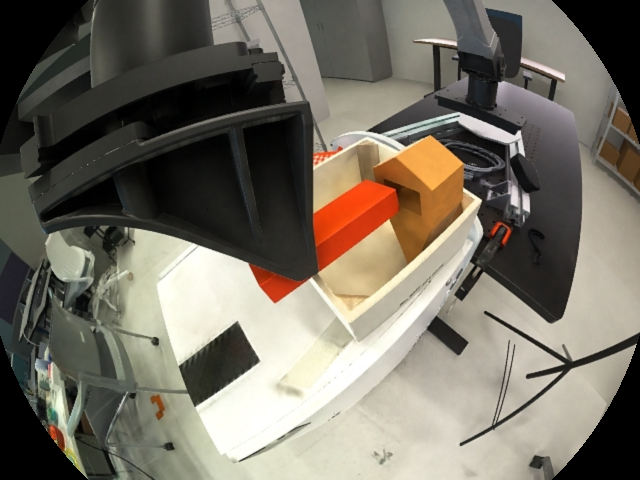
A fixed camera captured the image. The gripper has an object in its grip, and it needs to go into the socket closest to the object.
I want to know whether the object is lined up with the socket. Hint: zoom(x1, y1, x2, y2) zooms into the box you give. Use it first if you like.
zoom(280, 130, 440, 290)
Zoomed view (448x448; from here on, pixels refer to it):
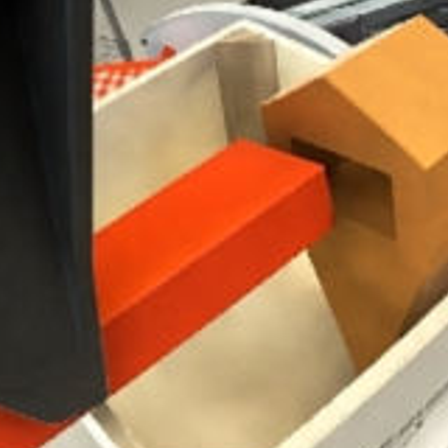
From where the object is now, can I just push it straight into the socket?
No. Roll the object 4° clockwise, as seen from its tail end. Shift the object 8.6 mm down in the image and 7.4 mm closer to the camera. Then push it straight in.
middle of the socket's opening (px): (342, 186)
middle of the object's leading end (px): (287, 179)
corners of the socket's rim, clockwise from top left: (289, 135), (391, 175), (396, 242), (302, 196)
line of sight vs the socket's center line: 56°
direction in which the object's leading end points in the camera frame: [0.80, -0.56, 0.21]
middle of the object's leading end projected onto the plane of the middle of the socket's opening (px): (305, 166)
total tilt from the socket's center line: 1°
